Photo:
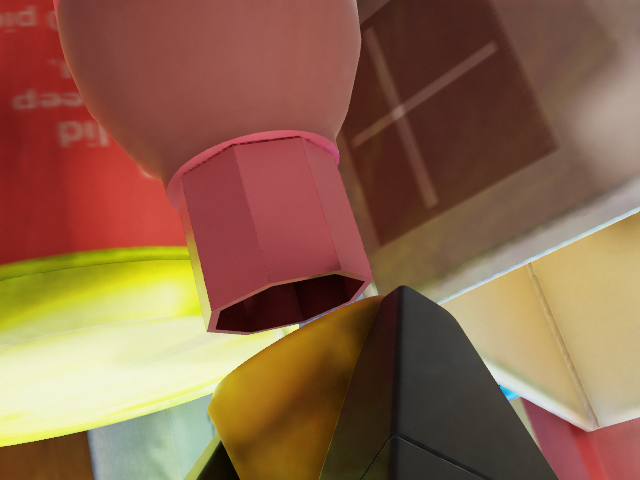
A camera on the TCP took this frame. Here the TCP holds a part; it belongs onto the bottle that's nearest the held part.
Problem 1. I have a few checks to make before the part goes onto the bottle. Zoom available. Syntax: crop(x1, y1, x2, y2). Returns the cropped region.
crop(90, 110, 440, 460)
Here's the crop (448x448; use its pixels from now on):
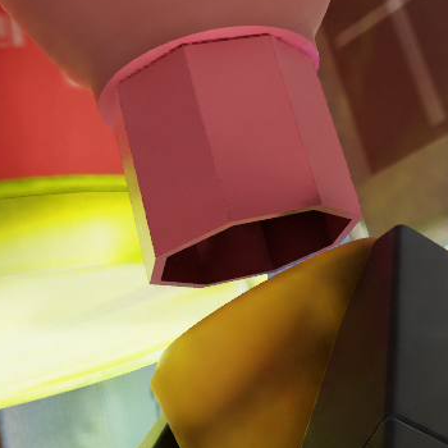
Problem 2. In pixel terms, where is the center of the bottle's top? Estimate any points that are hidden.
(255, 250)
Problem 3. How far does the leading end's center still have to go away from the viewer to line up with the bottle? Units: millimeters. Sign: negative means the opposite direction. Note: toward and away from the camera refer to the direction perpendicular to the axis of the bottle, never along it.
3.6
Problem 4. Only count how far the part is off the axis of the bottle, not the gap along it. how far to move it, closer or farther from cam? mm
farther, 3.6 mm
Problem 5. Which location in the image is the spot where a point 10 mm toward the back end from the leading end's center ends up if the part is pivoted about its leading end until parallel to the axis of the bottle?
(295, 383)
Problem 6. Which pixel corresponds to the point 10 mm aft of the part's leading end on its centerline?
(312, 376)
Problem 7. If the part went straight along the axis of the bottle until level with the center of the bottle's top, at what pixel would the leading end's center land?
(256, 242)
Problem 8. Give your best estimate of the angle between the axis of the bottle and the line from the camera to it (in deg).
75
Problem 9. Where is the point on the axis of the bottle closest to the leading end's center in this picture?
(271, 308)
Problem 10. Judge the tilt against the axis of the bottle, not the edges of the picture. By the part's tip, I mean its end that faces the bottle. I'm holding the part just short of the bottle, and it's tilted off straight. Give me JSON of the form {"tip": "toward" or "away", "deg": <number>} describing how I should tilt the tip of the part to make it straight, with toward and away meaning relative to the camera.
{"tip": "away", "deg": 3}
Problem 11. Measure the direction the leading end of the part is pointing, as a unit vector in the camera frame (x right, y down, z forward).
[-0.48, -0.83, 0.28]
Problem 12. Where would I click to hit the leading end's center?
(272, 301)
